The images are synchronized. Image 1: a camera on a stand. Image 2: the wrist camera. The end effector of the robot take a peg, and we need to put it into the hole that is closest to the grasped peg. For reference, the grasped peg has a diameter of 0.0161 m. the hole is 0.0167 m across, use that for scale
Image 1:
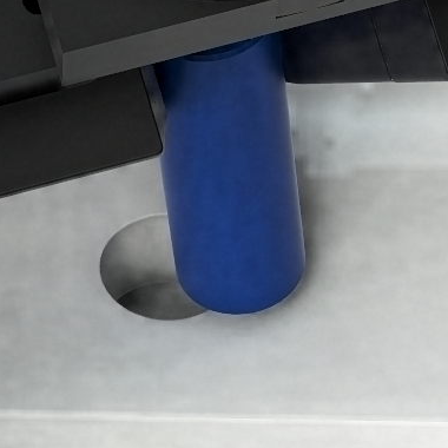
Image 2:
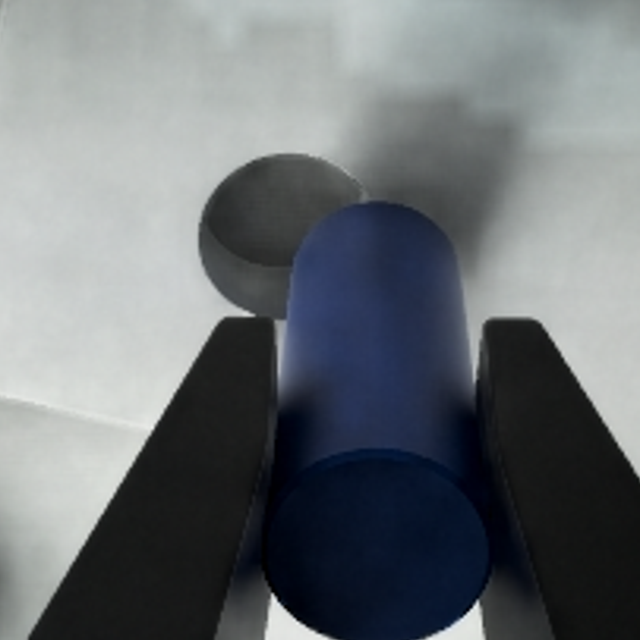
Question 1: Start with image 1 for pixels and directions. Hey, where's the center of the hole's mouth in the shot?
(168, 265)
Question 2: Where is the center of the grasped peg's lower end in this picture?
(240, 264)
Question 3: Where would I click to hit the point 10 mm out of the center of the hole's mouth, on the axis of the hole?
(169, 214)
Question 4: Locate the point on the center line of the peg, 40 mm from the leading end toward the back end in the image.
(213, 56)
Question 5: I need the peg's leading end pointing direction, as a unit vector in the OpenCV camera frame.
[0.02, 0.64, 0.77]
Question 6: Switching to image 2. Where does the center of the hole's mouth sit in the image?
(288, 238)
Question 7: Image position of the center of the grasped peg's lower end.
(376, 279)
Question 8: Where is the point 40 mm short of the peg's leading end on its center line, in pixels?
(376, 488)
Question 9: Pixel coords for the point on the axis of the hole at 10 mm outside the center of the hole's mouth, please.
(295, 278)
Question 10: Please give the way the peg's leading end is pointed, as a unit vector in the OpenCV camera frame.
[0.06, -0.44, 0.90]
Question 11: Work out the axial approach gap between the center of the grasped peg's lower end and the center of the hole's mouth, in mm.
2 mm
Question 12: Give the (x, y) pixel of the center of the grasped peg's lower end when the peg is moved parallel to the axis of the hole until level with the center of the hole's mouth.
(373, 271)
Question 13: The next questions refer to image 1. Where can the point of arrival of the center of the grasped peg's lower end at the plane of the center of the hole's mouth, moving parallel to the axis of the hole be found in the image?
(240, 274)
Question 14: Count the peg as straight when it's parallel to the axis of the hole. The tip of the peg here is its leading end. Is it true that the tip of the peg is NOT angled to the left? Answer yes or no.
yes
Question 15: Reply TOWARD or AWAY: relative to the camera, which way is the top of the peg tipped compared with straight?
TOWARD
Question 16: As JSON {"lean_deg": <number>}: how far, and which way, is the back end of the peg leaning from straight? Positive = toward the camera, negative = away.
{"lean_deg": 1.9}
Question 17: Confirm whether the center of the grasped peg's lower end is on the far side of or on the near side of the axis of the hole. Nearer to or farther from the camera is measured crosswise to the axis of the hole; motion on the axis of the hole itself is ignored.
near side
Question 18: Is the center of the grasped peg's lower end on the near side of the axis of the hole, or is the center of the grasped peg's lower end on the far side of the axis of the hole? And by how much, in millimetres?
near side, 1 mm
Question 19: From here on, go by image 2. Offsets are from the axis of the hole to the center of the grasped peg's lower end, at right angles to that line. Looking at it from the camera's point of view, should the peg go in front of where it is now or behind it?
front
